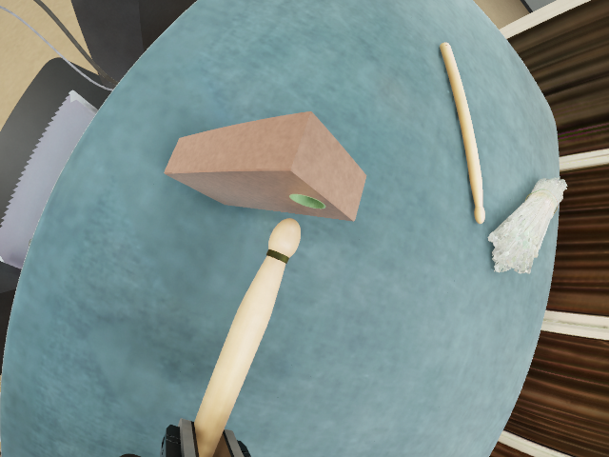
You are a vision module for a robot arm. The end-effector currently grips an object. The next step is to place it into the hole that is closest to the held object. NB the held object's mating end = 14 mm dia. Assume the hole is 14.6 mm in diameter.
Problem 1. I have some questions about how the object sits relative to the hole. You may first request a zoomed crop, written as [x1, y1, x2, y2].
[210, 140, 370, 300]
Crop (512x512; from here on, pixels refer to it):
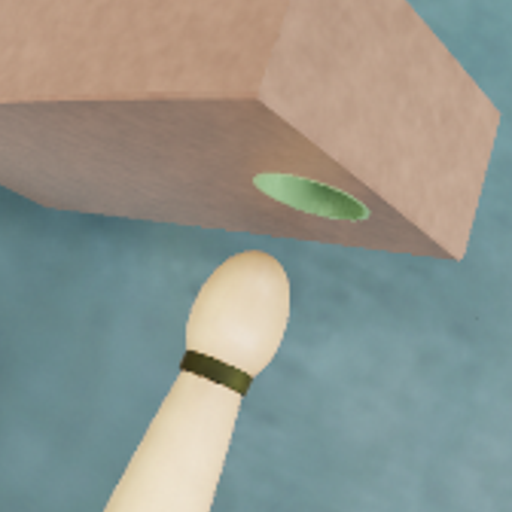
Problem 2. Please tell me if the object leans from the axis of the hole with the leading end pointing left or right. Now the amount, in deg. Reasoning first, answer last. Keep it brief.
Leading end at (265, 254)
30 mm back along its center line: (187, 440)
If it were straight, that would be at (205, 446)
The difference has a component of 18.3 px left
At about 6.85 px/mm, that's 18.3 / 6.85 = 2.7 mm
Its back end leans asin(2.7 / 30) = 5° that way, so its leading end points right
Answer: Right, 5°
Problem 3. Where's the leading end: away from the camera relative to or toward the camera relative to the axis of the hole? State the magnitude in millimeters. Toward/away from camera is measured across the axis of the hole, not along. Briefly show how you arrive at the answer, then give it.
Leading end at (265, 254), hole at (311, 197)
Gap along the axis ≈ 5.3 mm
Pushed straight in, it lands at (276, 221)
Its miss has a component of 33.4 px away from the camera
Scale that way ≈ 1.74 px/mm
Offset = 33.4 / 1.74 = 19.2 mm
Answer: Away, 19.2 mm
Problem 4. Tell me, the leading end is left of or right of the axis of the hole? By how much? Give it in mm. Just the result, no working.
Left, 3.6 mm
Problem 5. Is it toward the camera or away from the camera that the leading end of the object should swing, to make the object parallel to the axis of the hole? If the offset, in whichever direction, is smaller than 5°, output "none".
none
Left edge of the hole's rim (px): (257, 180)
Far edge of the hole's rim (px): (306, 210)
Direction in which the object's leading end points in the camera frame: [0.37, -0.90, 0.21]
